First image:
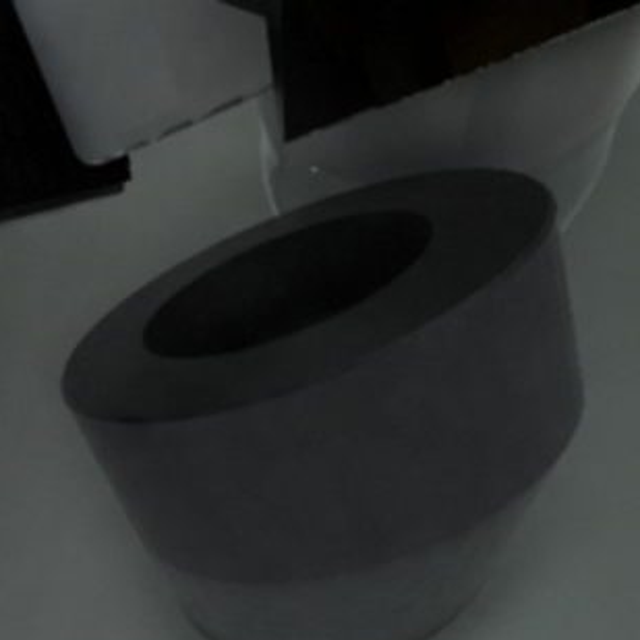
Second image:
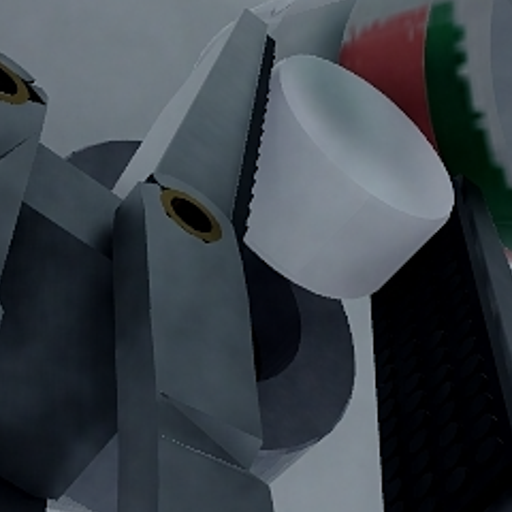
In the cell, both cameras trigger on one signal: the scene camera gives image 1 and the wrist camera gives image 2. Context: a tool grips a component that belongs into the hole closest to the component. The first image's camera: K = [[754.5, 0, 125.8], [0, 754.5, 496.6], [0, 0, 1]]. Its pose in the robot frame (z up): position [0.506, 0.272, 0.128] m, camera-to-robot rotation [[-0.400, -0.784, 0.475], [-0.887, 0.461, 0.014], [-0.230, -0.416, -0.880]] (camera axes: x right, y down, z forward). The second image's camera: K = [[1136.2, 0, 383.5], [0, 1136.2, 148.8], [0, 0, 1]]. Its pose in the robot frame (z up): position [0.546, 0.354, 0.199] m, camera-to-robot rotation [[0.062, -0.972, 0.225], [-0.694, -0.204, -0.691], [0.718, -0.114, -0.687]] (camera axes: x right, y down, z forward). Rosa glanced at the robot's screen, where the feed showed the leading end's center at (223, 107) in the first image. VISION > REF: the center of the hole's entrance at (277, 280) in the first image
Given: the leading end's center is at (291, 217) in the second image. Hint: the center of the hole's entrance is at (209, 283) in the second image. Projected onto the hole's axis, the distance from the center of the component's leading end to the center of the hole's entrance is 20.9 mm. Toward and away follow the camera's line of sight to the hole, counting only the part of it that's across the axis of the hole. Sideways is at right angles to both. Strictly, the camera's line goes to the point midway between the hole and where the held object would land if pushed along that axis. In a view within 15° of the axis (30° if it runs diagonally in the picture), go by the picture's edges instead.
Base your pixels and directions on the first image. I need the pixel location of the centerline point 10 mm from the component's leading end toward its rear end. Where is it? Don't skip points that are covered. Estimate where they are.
(191, 5)

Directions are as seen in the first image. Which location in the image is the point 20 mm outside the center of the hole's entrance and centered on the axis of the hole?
(219, 115)

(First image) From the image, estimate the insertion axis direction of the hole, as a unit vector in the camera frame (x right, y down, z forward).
[0.41, 0.78, 0.47]

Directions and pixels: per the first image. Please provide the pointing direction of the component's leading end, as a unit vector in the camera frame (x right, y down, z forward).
[0.38, 0.83, 0.40]

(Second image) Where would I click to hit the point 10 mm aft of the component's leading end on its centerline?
(333, 173)

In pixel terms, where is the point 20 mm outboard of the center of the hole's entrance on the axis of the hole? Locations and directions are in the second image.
(283, 206)

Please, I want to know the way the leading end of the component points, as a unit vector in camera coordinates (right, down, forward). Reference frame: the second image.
[-0.64, 0.67, 0.37]

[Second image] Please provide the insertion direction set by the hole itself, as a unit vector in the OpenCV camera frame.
[-0.63, 0.63, 0.45]

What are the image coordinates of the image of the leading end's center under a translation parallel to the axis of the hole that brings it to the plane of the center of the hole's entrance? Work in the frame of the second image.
(213, 298)

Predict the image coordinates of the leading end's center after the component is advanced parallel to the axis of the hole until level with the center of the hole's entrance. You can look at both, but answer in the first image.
(284, 284)

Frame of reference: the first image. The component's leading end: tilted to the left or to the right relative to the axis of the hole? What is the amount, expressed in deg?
1.5° left

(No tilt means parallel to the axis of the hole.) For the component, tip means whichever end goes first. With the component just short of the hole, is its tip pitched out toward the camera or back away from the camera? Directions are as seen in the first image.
Out toward the camera

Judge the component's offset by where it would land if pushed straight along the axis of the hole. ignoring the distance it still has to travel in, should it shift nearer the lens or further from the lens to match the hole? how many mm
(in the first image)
further from the lens, 3 mm

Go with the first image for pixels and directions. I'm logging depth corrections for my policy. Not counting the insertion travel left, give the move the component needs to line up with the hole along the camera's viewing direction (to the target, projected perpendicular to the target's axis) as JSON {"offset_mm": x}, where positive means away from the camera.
{"offset_mm": 3}
